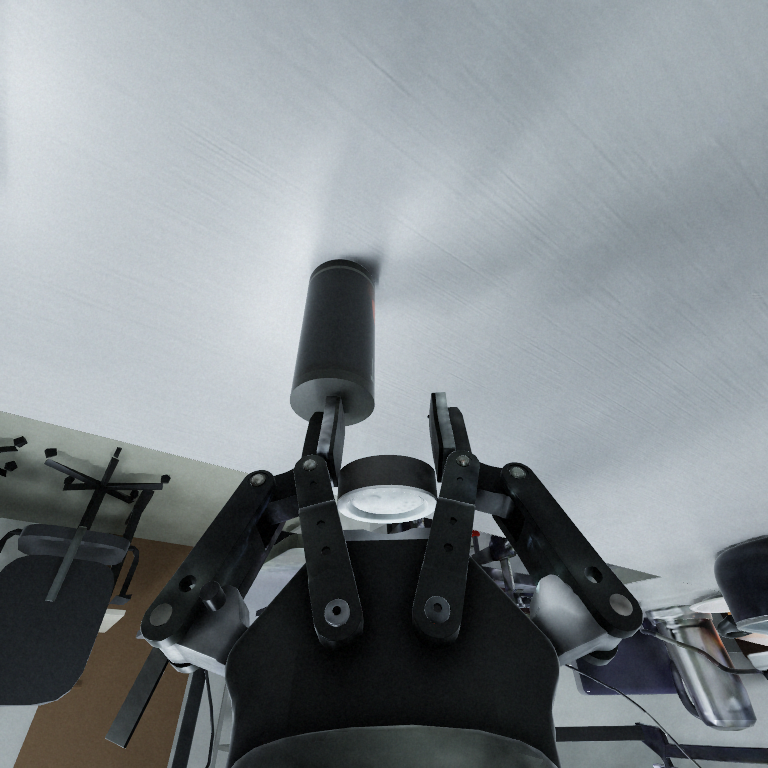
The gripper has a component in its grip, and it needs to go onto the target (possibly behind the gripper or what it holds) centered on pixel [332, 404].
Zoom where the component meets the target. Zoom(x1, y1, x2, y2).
zoom(130, 260, 500, 630)
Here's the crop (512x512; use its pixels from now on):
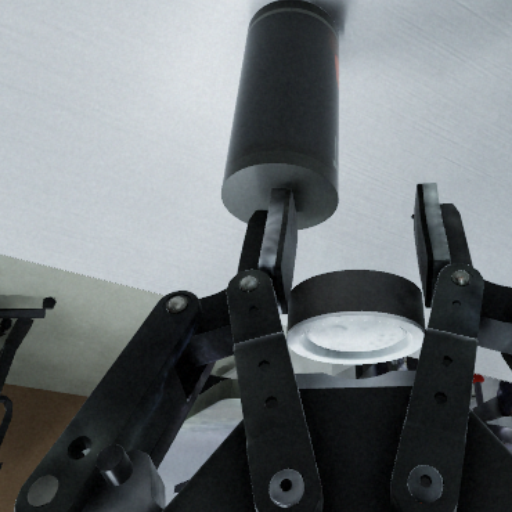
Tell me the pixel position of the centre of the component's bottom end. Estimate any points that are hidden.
[355, 300]
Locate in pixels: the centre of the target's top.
[280, 200]
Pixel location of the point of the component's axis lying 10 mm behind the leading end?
[356, 332]
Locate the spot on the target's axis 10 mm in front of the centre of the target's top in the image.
[278, 224]
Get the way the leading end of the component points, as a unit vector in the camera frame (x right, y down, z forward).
[-0.01, -0.80, 0.60]
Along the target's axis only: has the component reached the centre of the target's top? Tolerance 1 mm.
no
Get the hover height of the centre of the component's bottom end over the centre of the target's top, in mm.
37.5 mm
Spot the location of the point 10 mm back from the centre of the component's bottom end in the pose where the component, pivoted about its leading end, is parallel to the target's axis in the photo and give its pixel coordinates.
[356, 331]
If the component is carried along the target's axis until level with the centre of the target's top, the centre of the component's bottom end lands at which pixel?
[353, 199]
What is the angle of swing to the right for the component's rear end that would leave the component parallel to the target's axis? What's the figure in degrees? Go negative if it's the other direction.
0
